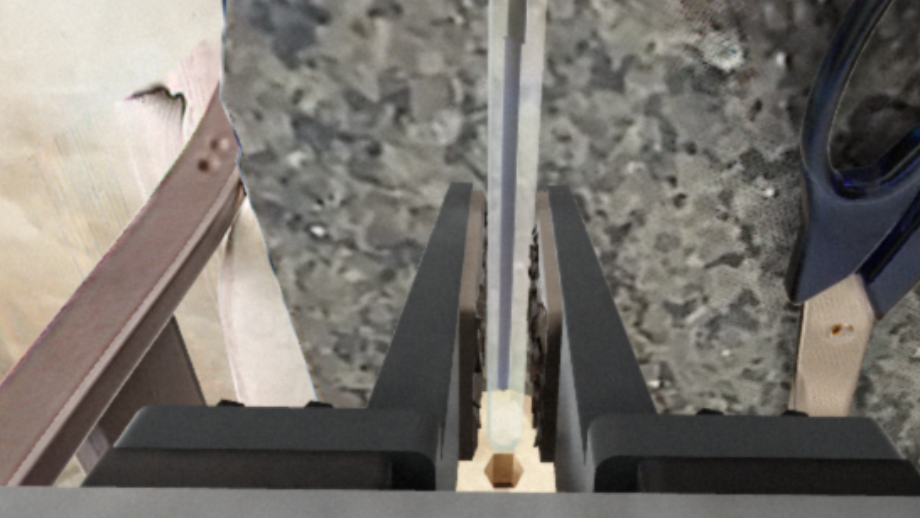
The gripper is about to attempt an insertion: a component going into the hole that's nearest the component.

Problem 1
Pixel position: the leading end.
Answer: (504, 438)

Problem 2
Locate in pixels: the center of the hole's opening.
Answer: (504, 470)

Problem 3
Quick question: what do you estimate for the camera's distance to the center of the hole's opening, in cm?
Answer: 19.5 cm

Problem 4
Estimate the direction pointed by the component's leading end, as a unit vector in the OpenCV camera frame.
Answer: [-0.04, 0.73, 0.68]

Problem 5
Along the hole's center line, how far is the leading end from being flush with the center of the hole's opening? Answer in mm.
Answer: 2.2 mm

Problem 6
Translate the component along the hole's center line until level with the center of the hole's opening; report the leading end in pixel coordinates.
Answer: (504, 442)

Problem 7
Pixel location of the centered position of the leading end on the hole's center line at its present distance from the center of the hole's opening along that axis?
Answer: (504, 466)

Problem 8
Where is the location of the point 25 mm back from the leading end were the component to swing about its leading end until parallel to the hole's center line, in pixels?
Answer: (507, 388)

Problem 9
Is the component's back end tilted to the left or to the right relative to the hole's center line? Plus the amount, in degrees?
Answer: 1° left

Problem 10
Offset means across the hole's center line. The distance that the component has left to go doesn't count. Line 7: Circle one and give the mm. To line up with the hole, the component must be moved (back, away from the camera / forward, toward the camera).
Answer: Forward, toward the camera, 6.8 mm

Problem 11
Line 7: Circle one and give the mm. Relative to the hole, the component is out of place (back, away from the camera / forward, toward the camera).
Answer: Back, away from the camera, 6.8 mm

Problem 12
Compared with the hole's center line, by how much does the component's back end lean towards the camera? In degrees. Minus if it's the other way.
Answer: -9
